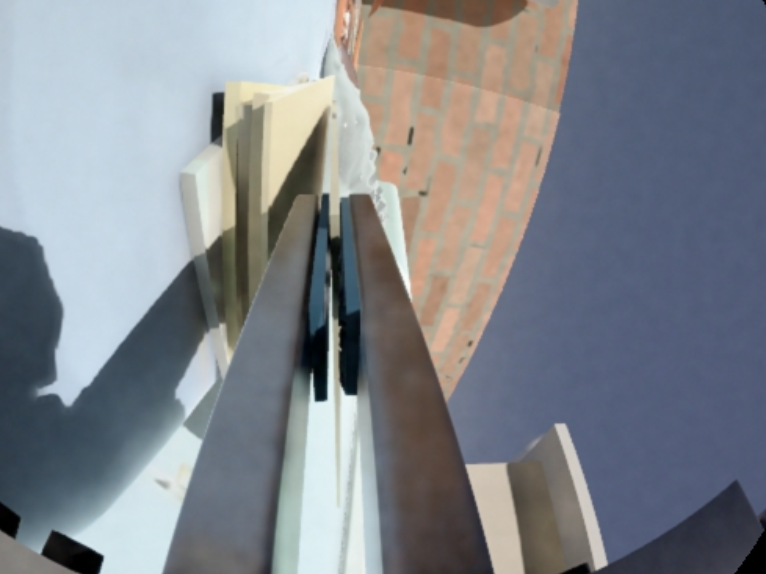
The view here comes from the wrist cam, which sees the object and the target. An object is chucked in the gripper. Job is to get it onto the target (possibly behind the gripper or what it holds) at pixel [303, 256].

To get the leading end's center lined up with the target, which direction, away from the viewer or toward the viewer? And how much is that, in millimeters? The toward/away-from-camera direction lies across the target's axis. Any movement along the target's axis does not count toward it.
Can't tell exactly from this view: somewhere between 1 mm toward and 30 mm away. A closer look or another angle would help.
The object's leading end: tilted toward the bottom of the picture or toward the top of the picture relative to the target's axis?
down
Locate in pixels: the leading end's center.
[335, 302]
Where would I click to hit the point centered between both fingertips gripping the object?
[333, 227]
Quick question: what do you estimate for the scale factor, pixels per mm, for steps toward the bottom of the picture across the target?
1.8
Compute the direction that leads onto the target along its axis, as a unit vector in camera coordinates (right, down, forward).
[-0.99, -0.14, 0.03]
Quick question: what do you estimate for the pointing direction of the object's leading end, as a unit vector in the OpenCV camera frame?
[-1.00, 0.01, 0.02]
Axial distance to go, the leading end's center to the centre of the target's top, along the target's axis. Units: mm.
22 mm
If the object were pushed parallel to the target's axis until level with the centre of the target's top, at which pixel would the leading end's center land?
[296, 296]
